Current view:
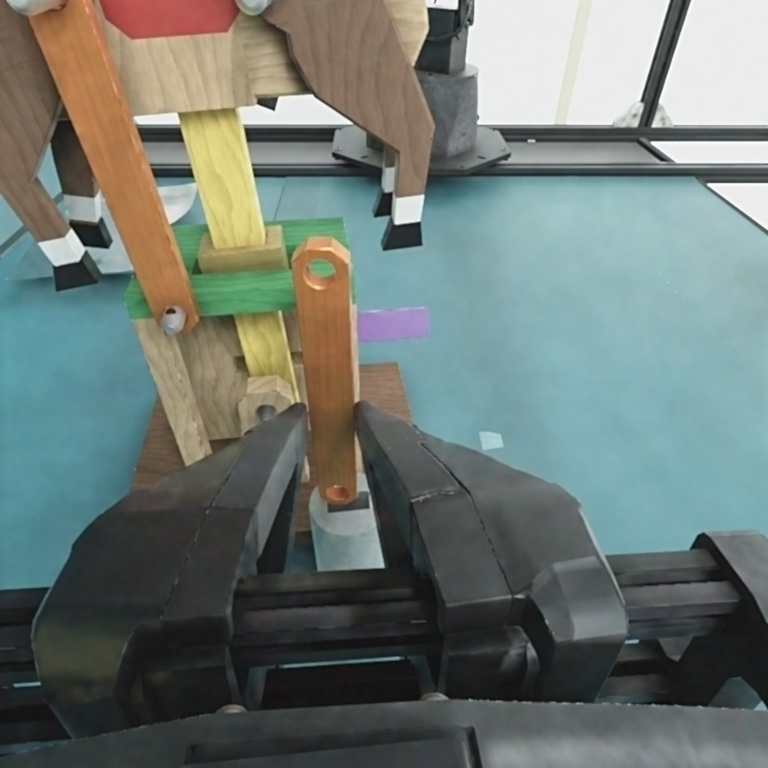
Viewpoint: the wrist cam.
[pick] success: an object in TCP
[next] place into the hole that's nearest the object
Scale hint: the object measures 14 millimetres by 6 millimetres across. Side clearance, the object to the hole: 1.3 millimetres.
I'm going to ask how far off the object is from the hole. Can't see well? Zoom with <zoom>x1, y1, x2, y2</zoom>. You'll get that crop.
<zoom>220, 380, 390, 550</zoom>
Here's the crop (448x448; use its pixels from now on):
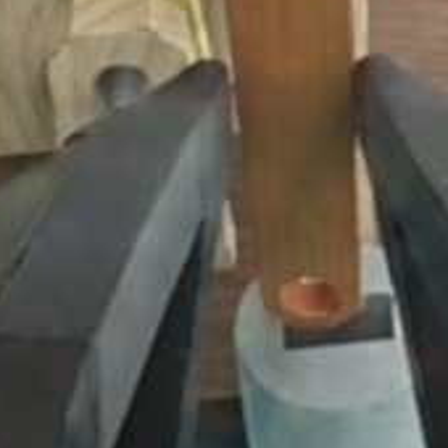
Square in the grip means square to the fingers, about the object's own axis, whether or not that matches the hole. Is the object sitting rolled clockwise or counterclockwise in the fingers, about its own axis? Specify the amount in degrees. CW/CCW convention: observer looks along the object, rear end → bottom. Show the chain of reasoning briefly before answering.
Across its bottom, its midline runs from (283, 310) to (345, 311)
Square in the fingers, that would run from (283, 312) to (345, 309)
So it's rolled about 5° clockwise
Final answer: Clockwise, 5°
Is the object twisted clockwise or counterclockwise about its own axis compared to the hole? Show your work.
Across its bottom, its midline runs from (283, 310) to (345, 311)
Matched to the hole, that would run from (283, 313) to (345, 307)
So it's rolled about 8° clockwise
Final answer: Clockwise
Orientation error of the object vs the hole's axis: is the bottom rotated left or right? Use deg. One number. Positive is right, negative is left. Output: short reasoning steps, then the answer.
Bottom at (314, 310)
50 mm back along its center line: (295, 59)
If it were straight, that would be at (293, 53)
The difference has a component of 0.9 px right
At about 8.48 px/mm, that's 0.9 / 8.48 = 0.1 mm
Its rear end leans asin(0.1 / 50) = 0° that way
Final answer: 0
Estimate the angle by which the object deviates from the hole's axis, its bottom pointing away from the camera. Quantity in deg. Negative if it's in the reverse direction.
1
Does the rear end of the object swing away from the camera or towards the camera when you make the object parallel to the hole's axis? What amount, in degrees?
Away, 1°
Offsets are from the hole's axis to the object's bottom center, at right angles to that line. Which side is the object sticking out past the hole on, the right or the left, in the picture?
left
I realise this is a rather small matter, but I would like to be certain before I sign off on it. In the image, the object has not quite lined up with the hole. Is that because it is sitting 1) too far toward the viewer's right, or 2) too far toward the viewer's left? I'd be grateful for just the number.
2
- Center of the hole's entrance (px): (336, 320)
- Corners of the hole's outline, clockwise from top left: (278, 302), (390, 291), (397, 339), (280, 351)
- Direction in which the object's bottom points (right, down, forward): [-0.01, 0.74, 0.67]
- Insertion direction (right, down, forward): [-0.01, 0.76, 0.66]
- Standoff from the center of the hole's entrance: 3.2 mm
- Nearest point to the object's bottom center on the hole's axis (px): (336, 307)
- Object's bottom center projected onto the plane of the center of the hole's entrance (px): (315, 324)
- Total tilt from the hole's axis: 1°
